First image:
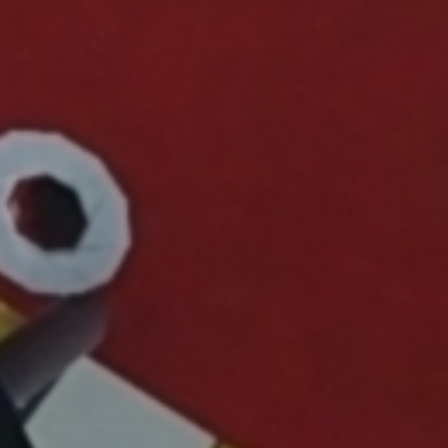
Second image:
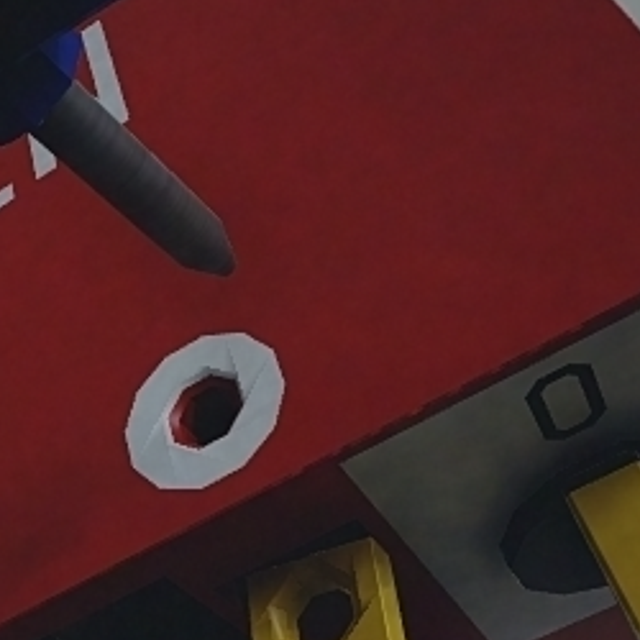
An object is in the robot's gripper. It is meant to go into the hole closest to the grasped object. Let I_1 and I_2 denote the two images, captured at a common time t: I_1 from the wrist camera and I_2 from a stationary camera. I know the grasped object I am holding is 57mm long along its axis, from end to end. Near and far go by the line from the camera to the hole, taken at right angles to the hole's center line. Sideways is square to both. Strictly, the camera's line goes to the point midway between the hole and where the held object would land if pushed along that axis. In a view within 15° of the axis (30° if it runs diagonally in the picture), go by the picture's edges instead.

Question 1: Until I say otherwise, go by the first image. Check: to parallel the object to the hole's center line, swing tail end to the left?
No
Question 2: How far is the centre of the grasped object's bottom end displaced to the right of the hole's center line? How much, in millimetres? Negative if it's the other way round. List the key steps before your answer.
Leading end at (101, 304), hole at (43, 215)
Gap along the axis ≈ 12.9 mm
Pushed straight in, it lands at (144, 248)
Its miss has a component of 98.6 px to the right
Scale that way ≈ 9.08 px/mm
Offset = 98.6 / 9.08 = 10.9 mm
Answer: +10.9
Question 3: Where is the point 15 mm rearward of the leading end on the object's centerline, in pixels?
(29, 357)
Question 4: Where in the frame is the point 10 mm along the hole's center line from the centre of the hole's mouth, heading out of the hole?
(7, 255)
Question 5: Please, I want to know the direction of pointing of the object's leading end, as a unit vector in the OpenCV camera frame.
[0.54, -0.30, 0.79]
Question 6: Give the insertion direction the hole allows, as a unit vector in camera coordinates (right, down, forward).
[0.44, -0.43, 0.79]
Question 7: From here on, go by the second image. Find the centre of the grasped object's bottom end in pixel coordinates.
(229, 269)
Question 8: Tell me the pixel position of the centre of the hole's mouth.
(202, 409)
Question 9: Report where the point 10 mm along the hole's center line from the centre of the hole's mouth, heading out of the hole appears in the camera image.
(155, 362)
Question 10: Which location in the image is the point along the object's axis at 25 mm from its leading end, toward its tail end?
(51, 106)
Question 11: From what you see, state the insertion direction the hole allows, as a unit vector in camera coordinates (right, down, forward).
[0.47, 0.44, 0.77]
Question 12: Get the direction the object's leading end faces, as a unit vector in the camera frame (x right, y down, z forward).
[0.60, 0.41, 0.68]
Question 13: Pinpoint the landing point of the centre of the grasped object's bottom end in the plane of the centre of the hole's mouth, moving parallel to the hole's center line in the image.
(283, 339)
